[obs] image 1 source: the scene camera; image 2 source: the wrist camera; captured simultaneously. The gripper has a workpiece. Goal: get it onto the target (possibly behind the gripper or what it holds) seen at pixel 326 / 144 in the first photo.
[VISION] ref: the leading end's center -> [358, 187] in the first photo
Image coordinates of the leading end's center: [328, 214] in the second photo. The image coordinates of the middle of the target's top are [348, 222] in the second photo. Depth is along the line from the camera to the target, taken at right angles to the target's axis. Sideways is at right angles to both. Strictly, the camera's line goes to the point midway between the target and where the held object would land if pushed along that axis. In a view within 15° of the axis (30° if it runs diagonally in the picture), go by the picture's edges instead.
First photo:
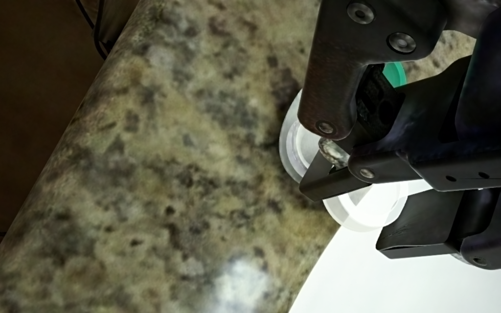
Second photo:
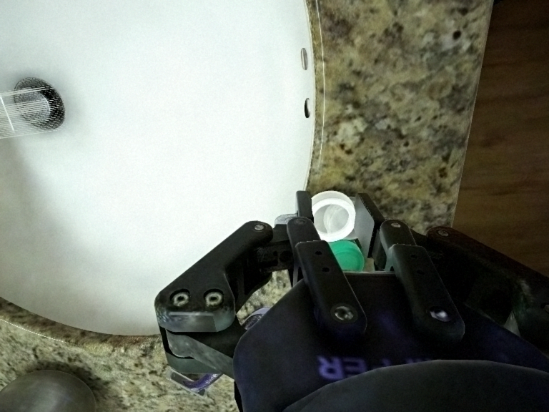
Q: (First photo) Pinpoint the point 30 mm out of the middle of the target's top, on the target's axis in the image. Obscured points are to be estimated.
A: [373, 125]
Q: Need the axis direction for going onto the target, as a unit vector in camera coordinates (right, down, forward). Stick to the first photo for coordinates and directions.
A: [-0.39, 0.19, 0.90]
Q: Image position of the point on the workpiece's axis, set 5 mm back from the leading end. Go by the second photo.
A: [330, 217]
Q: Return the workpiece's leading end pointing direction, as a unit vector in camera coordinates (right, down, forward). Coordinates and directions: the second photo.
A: [0.02, -0.43, 0.90]
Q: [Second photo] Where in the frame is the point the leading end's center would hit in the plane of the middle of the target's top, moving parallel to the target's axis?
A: [327, 208]
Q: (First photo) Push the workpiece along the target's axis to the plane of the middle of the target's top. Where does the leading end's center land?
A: [347, 190]
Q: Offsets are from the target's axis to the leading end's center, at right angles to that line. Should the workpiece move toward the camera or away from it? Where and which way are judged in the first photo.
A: toward
